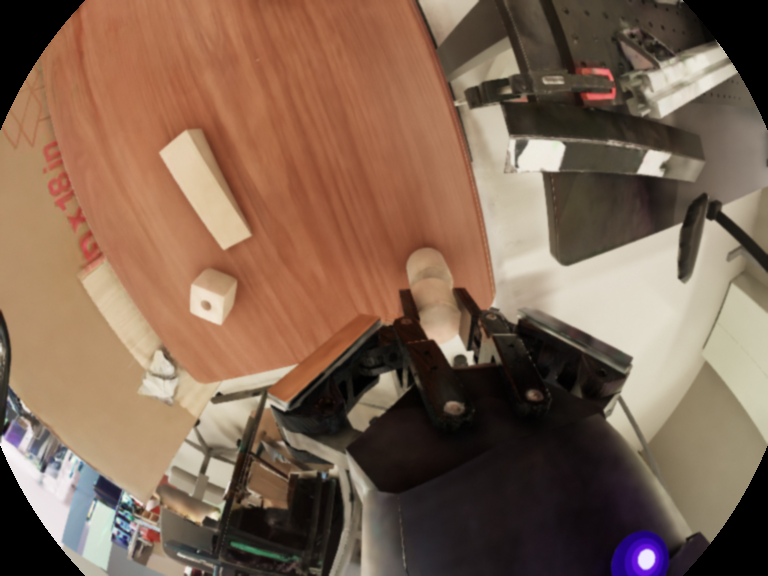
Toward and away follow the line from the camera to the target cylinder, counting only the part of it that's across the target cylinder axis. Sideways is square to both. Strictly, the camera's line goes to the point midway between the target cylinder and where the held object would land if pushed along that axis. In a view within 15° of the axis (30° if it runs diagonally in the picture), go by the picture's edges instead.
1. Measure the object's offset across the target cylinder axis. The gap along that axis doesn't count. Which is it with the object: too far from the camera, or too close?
Too far from the camera, 1.7 mm.
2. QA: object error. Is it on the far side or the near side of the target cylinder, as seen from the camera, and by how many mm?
Far side, 1.7 mm
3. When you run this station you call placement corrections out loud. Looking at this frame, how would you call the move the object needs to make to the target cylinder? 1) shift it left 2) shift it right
2
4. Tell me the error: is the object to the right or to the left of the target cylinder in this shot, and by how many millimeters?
To the left, 4.2 millimeters
